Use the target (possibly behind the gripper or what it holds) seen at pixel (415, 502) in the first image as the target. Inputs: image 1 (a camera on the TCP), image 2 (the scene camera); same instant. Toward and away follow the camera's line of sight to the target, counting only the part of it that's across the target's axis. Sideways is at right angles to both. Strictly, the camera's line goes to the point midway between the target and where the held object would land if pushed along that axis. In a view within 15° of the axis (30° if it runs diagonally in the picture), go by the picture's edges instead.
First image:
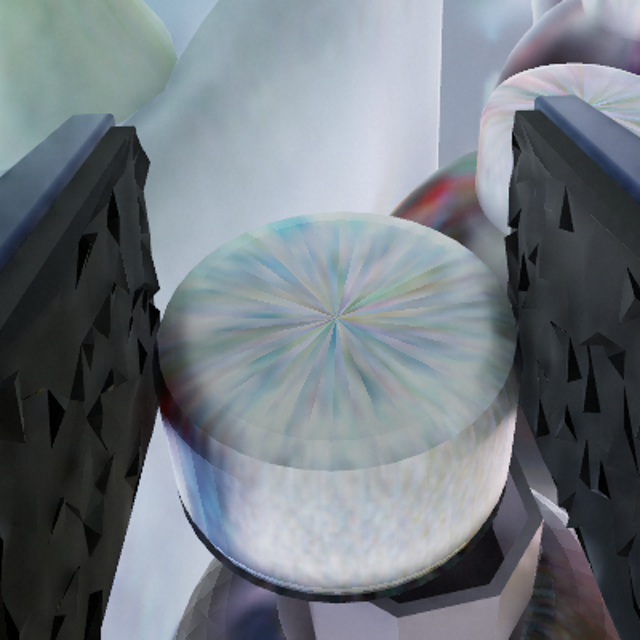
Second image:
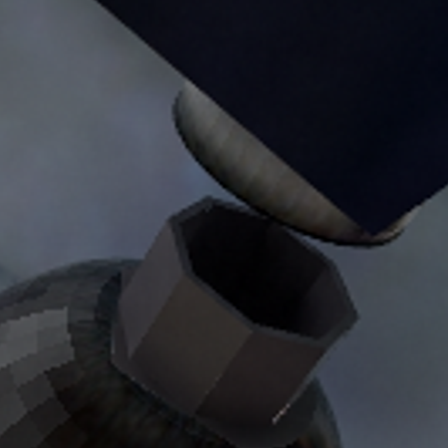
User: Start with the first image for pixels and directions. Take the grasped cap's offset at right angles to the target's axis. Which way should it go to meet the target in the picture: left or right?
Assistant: Right
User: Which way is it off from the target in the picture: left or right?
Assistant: Left
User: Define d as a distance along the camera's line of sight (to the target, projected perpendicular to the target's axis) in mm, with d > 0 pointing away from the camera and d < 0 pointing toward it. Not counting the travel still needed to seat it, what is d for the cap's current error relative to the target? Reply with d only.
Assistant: -2.3
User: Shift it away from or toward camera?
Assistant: Away
